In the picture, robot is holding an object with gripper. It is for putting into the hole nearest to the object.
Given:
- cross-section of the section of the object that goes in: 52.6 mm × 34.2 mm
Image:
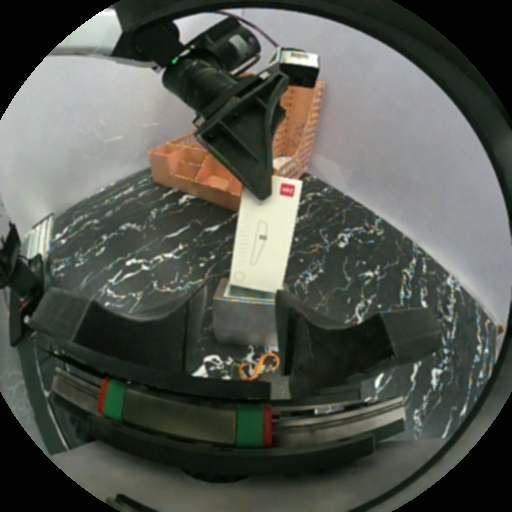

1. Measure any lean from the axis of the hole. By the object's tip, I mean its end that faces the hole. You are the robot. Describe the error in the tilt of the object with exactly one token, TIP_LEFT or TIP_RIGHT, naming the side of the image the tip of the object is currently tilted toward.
TIP_LEFT
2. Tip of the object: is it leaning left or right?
Left.
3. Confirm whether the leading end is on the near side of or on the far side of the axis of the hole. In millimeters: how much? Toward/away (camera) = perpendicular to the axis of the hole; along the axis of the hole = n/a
Hard to tell from this view: somewhere between 0.0 mm and 12.0 mm to the far side. A closer look or another angle would help.
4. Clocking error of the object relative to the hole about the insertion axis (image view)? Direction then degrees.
CW 7.5 deg
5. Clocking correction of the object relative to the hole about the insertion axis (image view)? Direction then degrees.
CCW 7.5 deg
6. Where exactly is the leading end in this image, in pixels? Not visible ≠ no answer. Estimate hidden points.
(256, 283)
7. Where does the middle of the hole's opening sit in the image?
(255, 290)
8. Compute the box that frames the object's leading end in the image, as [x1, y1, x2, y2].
[228, 273, 280, 294]
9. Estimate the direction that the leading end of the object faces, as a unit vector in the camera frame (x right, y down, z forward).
[-0.16, 0.95, 0.25]
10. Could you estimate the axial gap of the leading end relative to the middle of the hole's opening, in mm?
5.7 mm
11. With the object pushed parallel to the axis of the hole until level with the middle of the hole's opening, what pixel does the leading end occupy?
(255, 288)
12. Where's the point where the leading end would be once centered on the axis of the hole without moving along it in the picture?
(256, 285)
